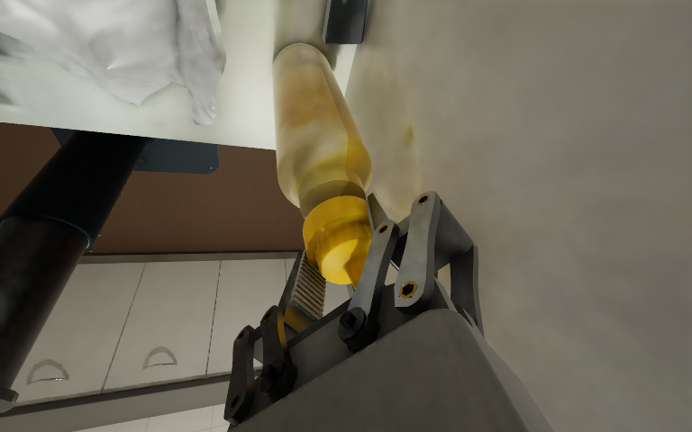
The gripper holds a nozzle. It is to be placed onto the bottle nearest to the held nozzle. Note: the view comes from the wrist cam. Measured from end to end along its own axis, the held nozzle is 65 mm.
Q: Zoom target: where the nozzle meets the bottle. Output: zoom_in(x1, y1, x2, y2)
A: zoom_in(250, 130, 430, 310)
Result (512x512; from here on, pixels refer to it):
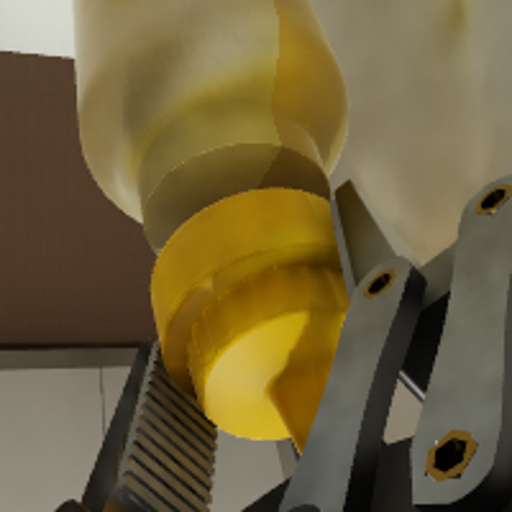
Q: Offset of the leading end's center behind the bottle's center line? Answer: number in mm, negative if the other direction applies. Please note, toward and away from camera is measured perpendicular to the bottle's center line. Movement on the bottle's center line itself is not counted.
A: 3.8
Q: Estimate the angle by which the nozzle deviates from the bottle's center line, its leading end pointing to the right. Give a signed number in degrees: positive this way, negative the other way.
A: -4
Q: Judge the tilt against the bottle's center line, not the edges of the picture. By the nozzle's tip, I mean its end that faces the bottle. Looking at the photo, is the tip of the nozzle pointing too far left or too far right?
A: It's pointing too far left.
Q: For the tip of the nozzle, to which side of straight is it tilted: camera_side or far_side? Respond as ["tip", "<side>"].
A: ["tip", "far_side"]
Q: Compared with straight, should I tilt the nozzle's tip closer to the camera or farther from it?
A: Closer to the camera.
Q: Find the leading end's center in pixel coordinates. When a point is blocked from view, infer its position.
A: (258, 276)
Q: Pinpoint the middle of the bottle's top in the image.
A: (239, 217)
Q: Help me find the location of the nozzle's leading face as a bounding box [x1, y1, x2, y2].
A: [150, 187, 360, 353]
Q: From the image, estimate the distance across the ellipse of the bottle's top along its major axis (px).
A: 192
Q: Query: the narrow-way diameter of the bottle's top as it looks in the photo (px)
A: 132
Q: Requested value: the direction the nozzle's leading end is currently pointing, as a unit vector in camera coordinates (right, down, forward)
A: [-0.25, -0.62, 0.74]
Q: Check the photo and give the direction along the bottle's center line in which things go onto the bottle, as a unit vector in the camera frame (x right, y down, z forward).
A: [-0.20, -0.73, 0.65]
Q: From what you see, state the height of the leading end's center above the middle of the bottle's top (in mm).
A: 17.6
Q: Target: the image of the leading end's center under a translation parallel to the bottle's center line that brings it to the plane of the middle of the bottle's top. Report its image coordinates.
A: (246, 226)
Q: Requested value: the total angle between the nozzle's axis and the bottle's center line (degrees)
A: 9
